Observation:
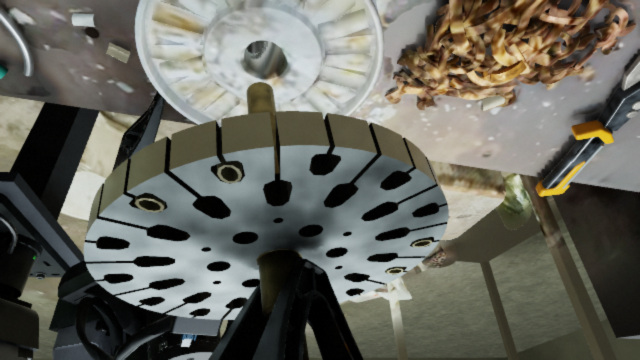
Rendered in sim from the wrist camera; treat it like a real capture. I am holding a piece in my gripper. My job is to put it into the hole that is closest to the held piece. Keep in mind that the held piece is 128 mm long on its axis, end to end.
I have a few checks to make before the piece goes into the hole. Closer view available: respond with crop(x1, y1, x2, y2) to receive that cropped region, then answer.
crop(170, 0, 360, 190)
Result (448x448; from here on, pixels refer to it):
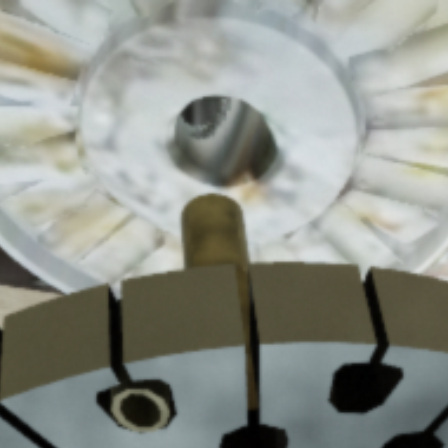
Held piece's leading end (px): (212, 217)
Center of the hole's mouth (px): (221, 143)
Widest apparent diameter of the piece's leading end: 64 px
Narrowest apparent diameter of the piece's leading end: 48 px
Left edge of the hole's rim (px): (166, 137)
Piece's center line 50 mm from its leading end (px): (233, 407)
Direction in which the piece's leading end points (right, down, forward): [-0.16, -0.80, 0.58]
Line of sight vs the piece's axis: 42 degrees
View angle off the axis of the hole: 38 degrees
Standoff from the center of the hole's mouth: 33.4 mm
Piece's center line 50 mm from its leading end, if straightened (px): (199, 409)
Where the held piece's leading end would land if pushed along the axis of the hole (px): (218, 117)

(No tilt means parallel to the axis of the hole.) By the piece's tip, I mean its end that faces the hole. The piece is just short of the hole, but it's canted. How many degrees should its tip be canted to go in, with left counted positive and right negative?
-7°

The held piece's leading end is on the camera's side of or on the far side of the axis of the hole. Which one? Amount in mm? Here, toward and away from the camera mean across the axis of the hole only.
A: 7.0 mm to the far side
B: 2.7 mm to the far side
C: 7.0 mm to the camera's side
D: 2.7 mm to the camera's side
C

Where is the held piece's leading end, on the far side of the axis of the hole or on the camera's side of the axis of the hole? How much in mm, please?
Camera's side, 7.0 mm
